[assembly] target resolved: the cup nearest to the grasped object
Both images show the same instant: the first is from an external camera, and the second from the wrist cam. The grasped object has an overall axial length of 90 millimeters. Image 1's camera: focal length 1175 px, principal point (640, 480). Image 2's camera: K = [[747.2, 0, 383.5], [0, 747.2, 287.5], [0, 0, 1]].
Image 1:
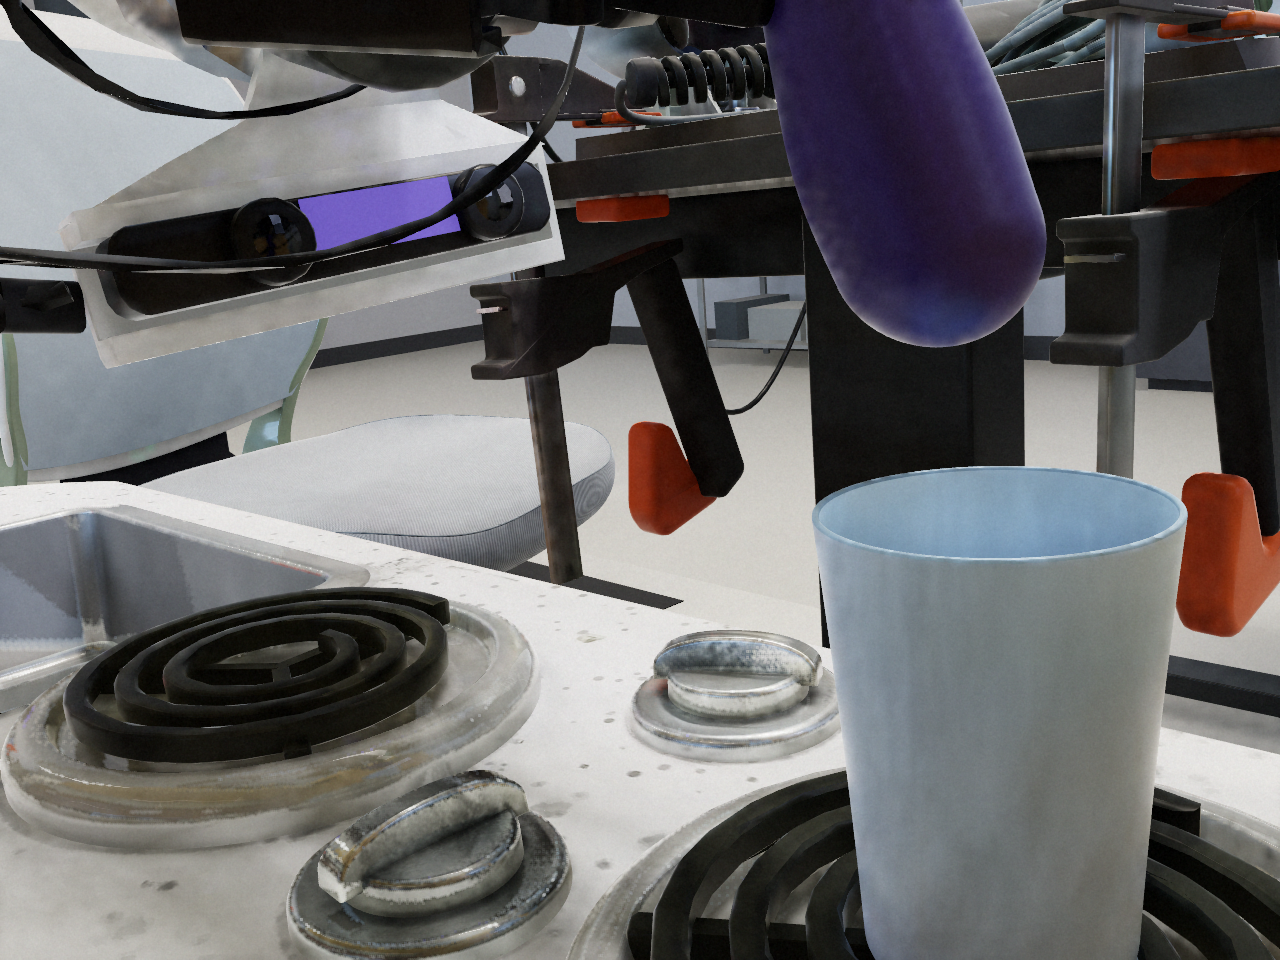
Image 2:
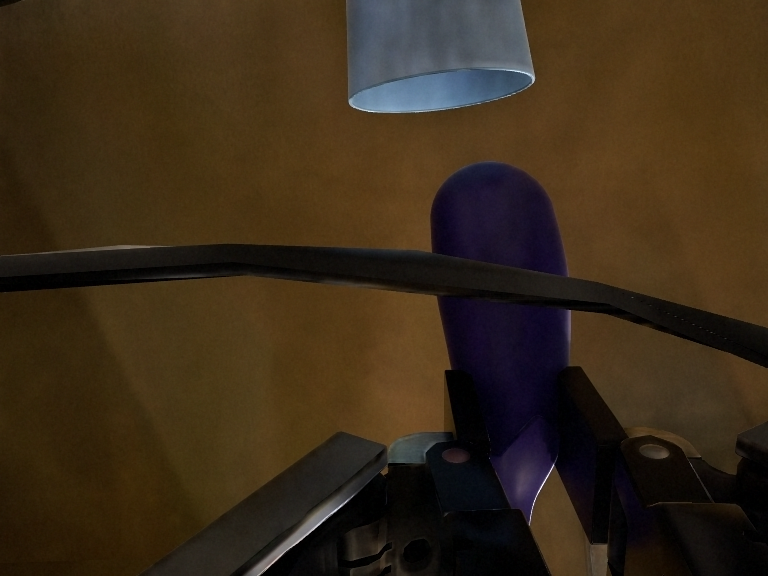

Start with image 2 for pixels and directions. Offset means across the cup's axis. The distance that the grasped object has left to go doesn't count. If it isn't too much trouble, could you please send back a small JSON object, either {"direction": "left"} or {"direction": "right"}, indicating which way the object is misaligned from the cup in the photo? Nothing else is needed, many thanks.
{"direction": "right"}
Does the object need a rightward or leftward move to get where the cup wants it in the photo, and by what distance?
Leftward, 8.8 mm
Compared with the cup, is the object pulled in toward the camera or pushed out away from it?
Pulled in
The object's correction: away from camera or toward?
Away from the camera.
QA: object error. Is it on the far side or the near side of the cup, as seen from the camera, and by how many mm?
Near side, 8.0 mm
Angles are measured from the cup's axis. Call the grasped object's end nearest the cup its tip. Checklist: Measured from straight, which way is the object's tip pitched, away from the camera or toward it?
The tip is pitched 21° away from the camera.
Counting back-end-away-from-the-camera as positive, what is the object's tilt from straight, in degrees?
-21 degrees
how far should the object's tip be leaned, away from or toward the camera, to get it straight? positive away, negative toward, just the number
-21°
